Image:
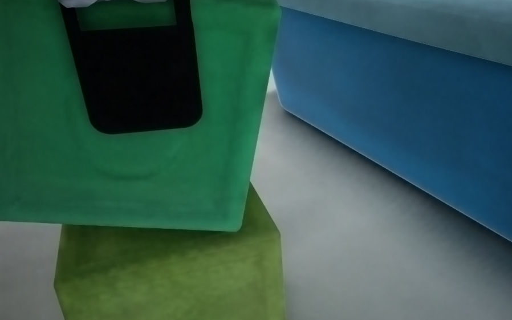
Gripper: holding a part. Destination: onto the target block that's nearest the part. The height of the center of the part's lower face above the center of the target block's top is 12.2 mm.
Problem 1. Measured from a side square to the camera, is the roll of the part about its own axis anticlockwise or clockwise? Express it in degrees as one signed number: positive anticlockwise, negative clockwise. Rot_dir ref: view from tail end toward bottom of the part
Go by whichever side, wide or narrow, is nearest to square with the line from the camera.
-5
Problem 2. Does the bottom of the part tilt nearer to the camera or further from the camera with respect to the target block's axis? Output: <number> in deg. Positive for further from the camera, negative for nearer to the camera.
8
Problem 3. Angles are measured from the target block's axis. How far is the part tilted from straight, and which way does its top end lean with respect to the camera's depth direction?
8 degrees, top end toward the camera
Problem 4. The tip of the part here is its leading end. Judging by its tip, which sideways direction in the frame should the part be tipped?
Right
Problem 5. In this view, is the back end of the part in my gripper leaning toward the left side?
No
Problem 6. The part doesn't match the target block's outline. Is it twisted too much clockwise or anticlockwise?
clockwise
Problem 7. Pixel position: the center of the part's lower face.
[135, 166]
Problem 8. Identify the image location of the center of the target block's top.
[161, 202]
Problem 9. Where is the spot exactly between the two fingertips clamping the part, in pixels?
[157, 85]
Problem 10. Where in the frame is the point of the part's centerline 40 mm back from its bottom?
[140, 20]
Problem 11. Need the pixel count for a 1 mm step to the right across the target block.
3.6
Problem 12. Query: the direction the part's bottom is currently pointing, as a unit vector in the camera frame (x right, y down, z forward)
[-0.19, 0.84, 0.51]
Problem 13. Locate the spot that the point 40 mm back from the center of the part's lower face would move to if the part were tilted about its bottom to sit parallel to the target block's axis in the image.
[102, 14]
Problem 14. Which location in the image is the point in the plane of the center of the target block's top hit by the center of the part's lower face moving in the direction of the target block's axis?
[143, 205]
